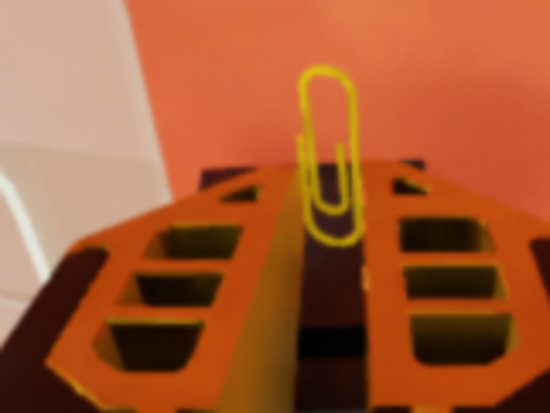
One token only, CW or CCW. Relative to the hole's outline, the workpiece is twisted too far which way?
CW
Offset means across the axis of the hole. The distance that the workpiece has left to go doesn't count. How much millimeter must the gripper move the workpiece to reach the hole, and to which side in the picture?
2.5 mm to the left
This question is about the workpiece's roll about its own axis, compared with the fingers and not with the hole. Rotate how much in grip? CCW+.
+13°
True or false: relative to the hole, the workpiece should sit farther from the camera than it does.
False
